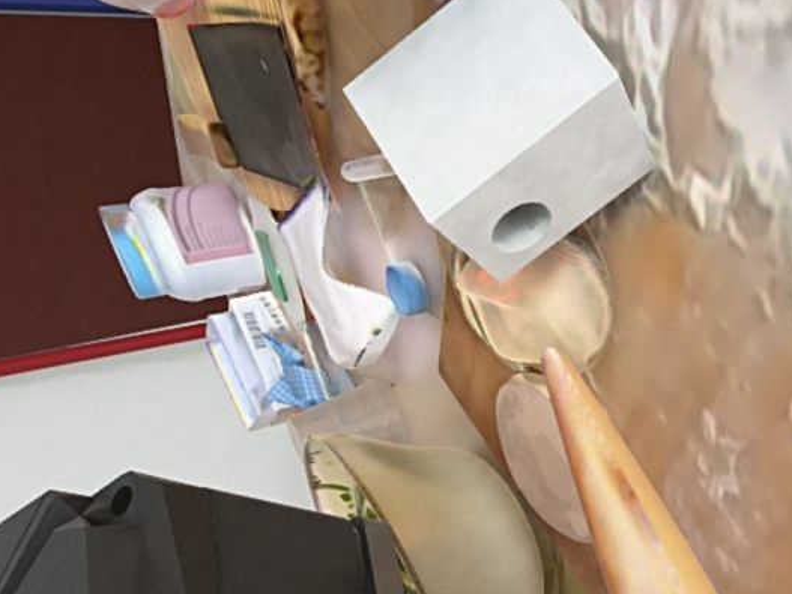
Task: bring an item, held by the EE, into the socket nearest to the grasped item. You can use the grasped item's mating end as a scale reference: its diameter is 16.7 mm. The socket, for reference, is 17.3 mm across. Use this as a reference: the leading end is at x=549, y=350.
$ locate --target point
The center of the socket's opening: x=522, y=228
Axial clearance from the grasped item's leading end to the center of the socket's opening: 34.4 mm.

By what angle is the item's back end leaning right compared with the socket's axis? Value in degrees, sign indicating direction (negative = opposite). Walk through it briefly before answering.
Leading end at x=549, y=350
50 mm back along its center line: x=632, y=531
If it were straight, that would be at x=658, y=516
The difference has a component of 30.1 px left
At about 4.31 px/mm, that's 30.1 / 4.31 = 7.0 mm
Its back end leans asin(7.0 / 50) = 8° that way, so its leading end points right
=> -8
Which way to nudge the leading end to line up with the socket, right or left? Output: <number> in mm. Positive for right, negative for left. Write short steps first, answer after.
Leading end at x=549, y=350, socket at x=522, y=228
Gap along the axis ≈ 34.4 mm
Pushed straight in, it lands at x=482, y=249
Its miss has a component of 44.5 px left
Scale that way ≈ 3.81 px/mm
Offset = 44.5 / 3.81 = 11.7 mm
=> 11.7
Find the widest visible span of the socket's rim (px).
66 px
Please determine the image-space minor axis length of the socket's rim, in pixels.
41 px
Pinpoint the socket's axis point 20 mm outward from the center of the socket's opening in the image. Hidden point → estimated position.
x=560, y=284
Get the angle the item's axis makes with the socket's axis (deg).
8 degrees
